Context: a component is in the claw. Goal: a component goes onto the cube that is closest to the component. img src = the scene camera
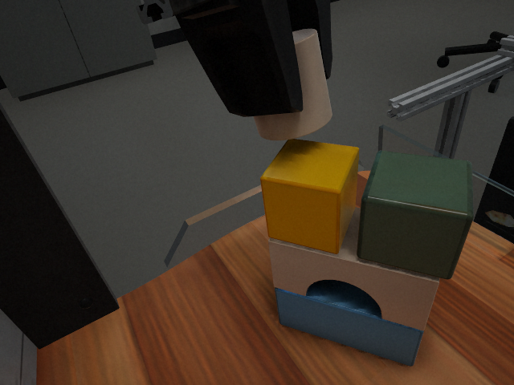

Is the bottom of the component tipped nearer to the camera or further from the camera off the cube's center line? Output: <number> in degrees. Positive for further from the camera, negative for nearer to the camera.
-4.6

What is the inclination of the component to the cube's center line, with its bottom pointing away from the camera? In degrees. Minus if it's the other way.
-4.6

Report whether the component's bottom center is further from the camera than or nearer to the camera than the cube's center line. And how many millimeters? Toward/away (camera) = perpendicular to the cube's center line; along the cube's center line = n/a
further, 17.1 mm

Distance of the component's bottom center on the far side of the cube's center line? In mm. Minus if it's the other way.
17.1

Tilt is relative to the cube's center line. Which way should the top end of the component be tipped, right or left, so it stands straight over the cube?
It should be tipped right.

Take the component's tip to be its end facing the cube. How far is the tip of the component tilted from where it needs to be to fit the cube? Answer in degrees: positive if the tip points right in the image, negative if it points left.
+10.0°

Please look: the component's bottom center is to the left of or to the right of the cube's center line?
left

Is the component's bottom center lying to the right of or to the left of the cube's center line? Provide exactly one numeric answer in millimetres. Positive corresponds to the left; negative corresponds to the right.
5.4
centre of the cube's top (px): [311, 160]
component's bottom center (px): [294, 123]
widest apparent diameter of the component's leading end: 76 px
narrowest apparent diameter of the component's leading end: 28 px
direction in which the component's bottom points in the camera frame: [0.28, 0.81, 0.51]
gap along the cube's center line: 6.4 mm
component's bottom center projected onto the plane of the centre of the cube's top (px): [295, 137]
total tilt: 11.0°
